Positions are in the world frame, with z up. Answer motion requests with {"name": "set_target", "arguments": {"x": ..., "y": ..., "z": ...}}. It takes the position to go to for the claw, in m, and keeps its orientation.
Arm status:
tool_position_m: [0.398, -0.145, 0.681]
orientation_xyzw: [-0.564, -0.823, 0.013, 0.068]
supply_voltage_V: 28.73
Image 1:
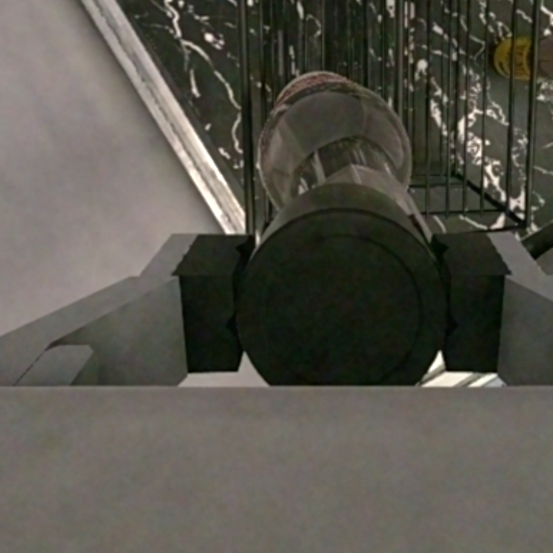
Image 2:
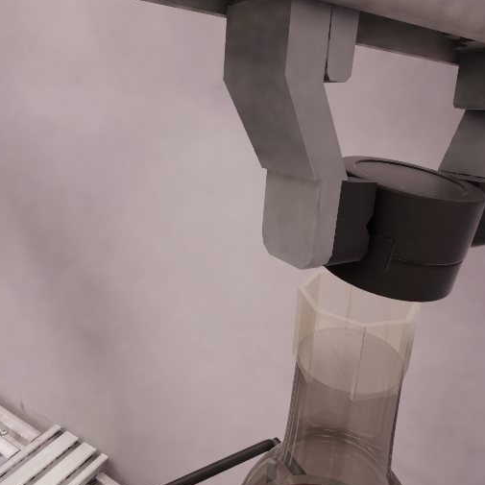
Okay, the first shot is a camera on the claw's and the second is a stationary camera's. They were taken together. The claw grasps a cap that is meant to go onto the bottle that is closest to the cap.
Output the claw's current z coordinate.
0.681 m
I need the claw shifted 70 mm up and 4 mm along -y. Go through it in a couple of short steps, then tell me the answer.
Now at [0.398, -0.145, 0.681]
Move by [0.000, -0.004, 0.070]
x: 0.398 + 0.000 = 0.398
y: -0.145 - 0.004 = -0.149
z: 0.681 + 0.070 = 0.751
Answer: {"name": "set_target", "arguments": {"x": 0.398, "y": -0.149, "z": 0.751}}
